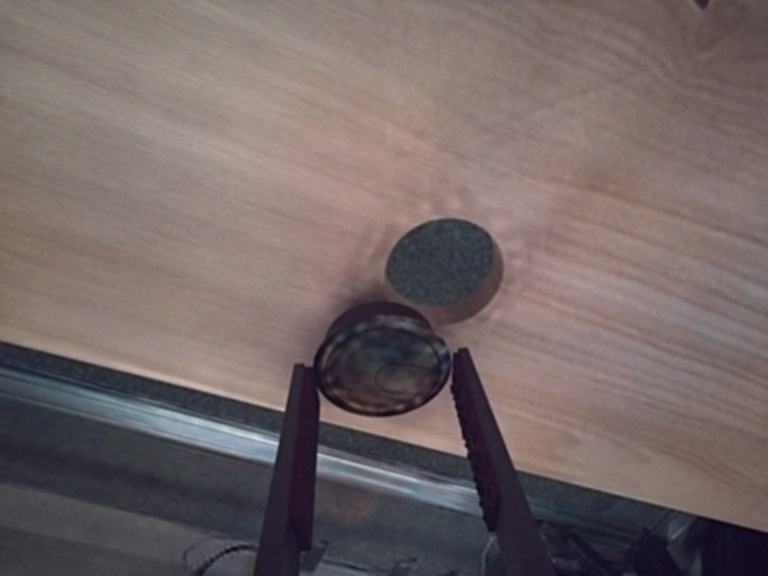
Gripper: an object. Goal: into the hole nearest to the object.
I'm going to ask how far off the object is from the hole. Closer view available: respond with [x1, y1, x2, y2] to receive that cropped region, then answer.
[150, 90, 540, 480]
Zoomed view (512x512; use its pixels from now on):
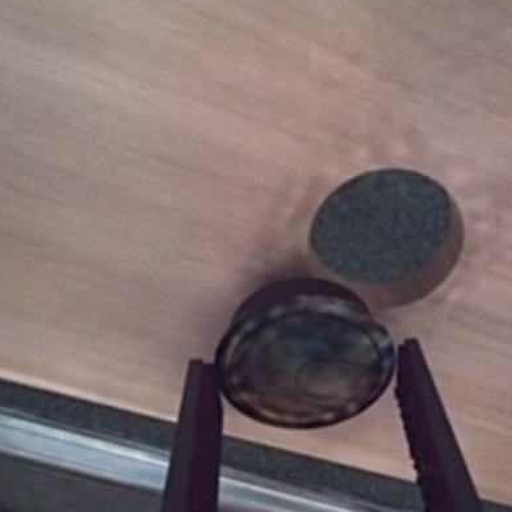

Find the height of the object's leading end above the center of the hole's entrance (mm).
10.1 mm

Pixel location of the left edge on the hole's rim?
(309, 258)

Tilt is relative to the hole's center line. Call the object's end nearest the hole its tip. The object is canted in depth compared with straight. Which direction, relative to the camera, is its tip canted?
Toward the camera

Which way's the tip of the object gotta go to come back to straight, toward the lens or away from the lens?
Away

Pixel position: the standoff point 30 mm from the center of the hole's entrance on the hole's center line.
(405, 298)

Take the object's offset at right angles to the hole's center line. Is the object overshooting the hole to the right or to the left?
left

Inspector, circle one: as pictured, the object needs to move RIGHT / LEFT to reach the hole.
Right

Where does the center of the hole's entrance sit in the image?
(386, 243)

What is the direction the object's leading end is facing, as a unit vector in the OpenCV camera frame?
[-0.06, -0.56, 0.82]

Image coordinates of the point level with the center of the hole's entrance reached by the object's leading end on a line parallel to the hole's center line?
(300, 316)

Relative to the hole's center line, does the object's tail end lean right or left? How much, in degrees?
0 deg

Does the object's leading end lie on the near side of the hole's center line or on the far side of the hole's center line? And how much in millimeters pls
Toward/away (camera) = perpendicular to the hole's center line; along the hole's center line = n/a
far side, 19.3 mm

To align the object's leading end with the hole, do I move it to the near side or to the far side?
near side

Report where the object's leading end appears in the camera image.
(301, 336)
